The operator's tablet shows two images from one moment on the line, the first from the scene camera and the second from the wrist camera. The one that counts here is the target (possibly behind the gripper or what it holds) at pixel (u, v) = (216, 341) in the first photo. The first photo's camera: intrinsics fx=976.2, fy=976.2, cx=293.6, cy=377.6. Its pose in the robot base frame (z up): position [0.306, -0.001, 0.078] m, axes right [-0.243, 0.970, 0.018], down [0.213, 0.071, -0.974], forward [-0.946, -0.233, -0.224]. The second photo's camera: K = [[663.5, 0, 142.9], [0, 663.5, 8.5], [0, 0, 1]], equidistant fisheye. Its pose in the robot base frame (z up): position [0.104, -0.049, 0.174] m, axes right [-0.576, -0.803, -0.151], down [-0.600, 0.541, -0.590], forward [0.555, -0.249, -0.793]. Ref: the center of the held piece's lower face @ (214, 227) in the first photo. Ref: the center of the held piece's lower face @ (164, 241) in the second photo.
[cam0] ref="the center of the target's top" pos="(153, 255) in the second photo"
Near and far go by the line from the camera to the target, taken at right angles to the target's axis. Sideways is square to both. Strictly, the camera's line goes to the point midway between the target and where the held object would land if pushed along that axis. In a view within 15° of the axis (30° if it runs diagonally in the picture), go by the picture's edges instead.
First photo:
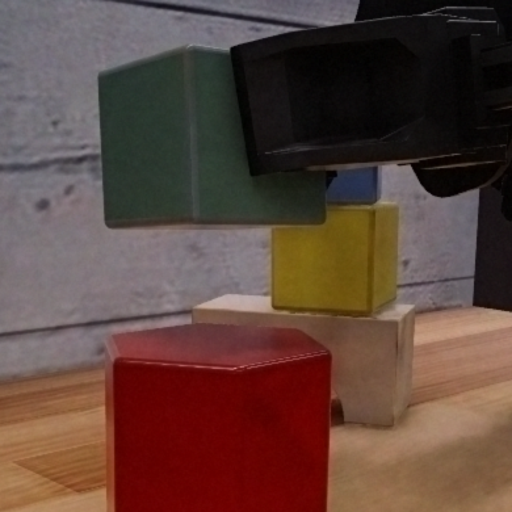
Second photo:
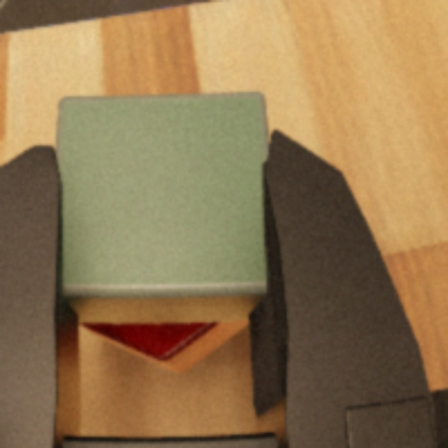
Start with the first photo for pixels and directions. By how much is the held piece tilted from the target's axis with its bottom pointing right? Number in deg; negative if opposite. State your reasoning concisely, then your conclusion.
Bottom at (214, 227)
20 mm back along its center line: (211, 113)
If it were straight, that would be at (214, 112)
The difference has a component of 2.7 px left
At about 5.7 px/mm, that's 2.7 / 5.7 = 0.5 mm
Its top leans asin(0.5 / 20) = 1° that way, so its bottom points right
Final answer: 1
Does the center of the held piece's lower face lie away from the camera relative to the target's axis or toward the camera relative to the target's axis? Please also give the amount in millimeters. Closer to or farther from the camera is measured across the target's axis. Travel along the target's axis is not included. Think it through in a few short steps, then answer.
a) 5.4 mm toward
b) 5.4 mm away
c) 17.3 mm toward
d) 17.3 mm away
The first photo: bottom at (214, 227), target at (216, 341)
The second photo: bottom at (164, 241), target at (153, 255)
Let g be the gap along the axis, d the offset away from the first photo's camera, and s the offset to the right in the first photo
s ≈ -0.4 mm
In the first photo it looks 20.4 mm out along the axis: 0.98 g + 0.19 d = 20.4
In the second photo it looks 1.3 mm out along the axis: 0.29 g - 0.85 d - 0.45 s = 1.3
Solving: g = 19.8 mm, d = 5.4 mm
Final answer: b
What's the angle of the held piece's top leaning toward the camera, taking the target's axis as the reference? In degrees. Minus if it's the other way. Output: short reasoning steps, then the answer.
If it were straight, the held piece would be seen about 86° from end-on
It's seen about 91° from end-on
Its top leans 91 - 86 = 5° away from the camera, so its bottom points toward the camera
Final answer: -5
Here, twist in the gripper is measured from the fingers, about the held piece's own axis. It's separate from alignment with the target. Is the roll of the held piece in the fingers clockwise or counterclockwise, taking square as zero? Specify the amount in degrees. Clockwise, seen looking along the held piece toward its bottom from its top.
0°
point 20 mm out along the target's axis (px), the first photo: (216, 228)
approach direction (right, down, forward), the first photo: [-0.02, 0.97, 0.22]
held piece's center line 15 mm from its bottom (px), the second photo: (162, 216)
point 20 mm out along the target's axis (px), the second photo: (137, 226)
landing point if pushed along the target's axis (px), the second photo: (177, 268)
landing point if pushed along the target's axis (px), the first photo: (214, 335)
